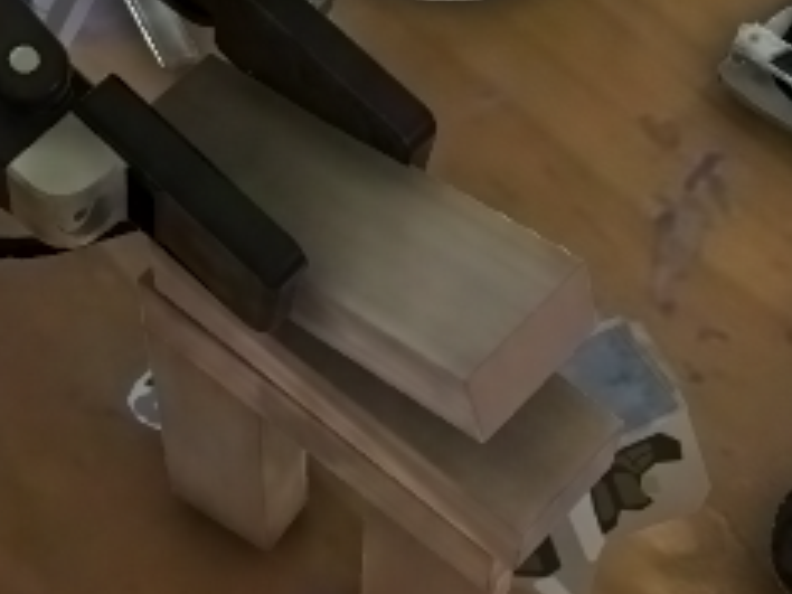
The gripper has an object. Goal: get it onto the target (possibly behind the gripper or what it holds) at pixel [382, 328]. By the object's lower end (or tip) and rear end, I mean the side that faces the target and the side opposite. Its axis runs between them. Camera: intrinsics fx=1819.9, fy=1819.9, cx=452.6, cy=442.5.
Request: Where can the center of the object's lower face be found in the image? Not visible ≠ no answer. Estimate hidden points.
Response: x=349, y=268

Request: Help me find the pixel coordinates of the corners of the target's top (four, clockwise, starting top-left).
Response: x=142, y=238, x=256, y=140, x=630, y=422, x=522, y=538

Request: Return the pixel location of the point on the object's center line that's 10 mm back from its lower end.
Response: x=333, y=223

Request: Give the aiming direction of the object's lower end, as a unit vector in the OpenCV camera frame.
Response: [0.18, 0.56, 0.81]

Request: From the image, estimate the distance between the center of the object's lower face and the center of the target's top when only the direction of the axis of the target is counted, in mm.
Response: 12 mm

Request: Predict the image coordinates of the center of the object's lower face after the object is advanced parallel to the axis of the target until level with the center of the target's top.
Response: x=348, y=311

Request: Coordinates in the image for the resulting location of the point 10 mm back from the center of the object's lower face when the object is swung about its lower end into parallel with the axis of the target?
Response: x=350, y=230

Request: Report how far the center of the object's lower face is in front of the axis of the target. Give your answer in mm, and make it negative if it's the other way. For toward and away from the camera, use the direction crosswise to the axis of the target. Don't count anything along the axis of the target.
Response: -3

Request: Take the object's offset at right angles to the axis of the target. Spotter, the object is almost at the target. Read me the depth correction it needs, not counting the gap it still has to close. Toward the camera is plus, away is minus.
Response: +3 mm

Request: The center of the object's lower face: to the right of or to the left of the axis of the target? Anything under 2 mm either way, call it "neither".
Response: left

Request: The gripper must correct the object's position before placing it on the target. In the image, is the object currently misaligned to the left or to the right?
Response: To the left

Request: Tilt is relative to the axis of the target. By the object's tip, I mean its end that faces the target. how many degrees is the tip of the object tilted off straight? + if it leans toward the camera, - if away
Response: +8°

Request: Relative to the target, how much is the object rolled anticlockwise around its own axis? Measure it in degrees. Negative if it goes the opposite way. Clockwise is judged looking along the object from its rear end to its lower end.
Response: -1
